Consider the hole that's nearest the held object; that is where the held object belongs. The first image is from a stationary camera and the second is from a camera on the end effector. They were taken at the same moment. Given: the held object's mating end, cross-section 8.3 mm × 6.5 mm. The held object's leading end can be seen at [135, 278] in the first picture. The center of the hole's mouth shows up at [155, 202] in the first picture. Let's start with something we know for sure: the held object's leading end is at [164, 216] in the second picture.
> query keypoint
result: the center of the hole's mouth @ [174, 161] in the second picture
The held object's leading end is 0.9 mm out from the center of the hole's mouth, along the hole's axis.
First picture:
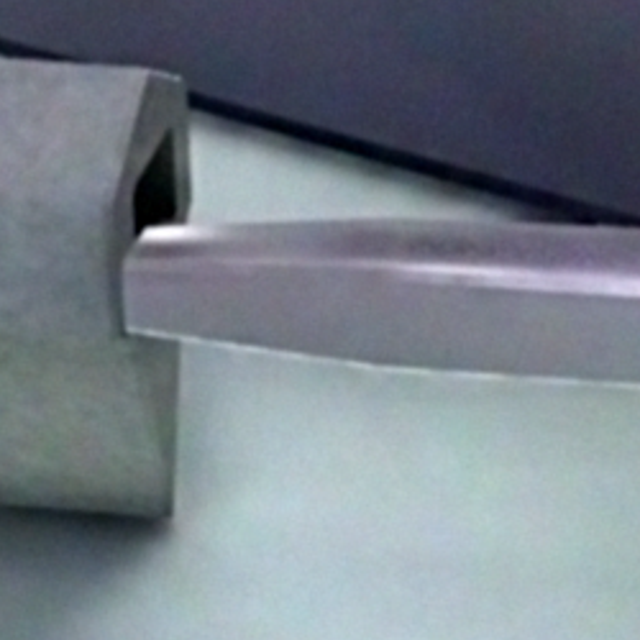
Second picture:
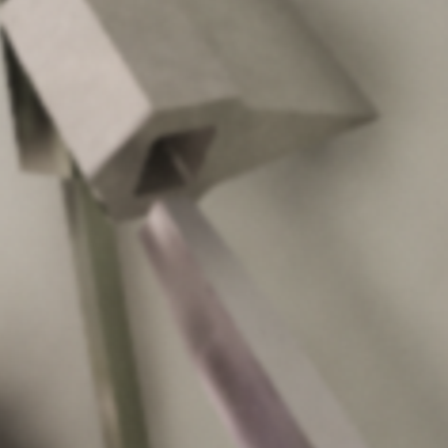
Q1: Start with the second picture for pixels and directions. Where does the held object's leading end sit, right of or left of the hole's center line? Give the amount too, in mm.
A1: left, 3.9 mm

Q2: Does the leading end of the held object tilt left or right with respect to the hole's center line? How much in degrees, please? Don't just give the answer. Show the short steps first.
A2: Leading end at [164, 216]
20 mm back along its center line: [253, 368]
If it were straight, that would be at [257, 367]
The difference has a component of 4.3 px left
At about 10.29 px/mm, that's 4.3 / 10.29 = 0.4 mm
Its back end leans asin(0.4 / 20) = 1° that way, so its leading end points right
So: right, 1°

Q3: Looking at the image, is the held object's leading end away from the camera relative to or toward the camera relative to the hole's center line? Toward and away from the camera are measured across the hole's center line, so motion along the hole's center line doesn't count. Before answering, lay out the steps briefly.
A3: The second picture: leading end at [164, 216], hole at [174, 161]
The first picture: leading end at [135, 278], hole at [155, 202]
Let g be the gap along the axis, d the offset away from the second picture's camera, and s the offset to the right in the second picture
s ≈ -3.9 mm
In the second picture it looks 4.4 mm out along the axis: 0.85 g + 0.52 d + 0.01 s = 4.4
In the first picture it looks 4.7 mm across the axis (down is positive): 0.92 d + 0.4 s = 4.7
Solving: g = 1.1 mm, d = 6.8 mm
So: away

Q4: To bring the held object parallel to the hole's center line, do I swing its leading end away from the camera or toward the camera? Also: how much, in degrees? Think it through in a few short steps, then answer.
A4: Leading end at [164, 216]
20 mm back along its center line: [253, 368]
If it were straight, that would be at [257, 367]
The difference has a component of 1.4 px toward the camera
At about 3.77 px/mm, that's 1.4 / 3.77 = 0.4 mm
Its back end leans asin(0.4 / 20) = 1° that way, so its leading end points away from the camera
So: toward, 1°

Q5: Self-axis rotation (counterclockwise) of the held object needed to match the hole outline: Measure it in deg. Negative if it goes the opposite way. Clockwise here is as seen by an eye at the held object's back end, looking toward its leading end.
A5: 9

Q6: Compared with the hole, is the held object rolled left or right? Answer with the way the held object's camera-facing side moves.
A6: right
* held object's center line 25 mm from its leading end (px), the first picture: [538, 299]
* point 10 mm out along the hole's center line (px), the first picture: [304, 214]
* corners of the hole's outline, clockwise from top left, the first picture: [172, 121], [176, 214], [138, 288], [132, 189]
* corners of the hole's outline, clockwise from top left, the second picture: [154, 137], [218, 124], [193, 184], [131, 198]
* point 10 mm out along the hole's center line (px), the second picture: [221, 236]
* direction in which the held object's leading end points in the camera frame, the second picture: [-0.46, -0.61, 0.64]
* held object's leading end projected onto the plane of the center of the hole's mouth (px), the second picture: [160, 210]
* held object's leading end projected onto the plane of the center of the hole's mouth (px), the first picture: [120, 276]
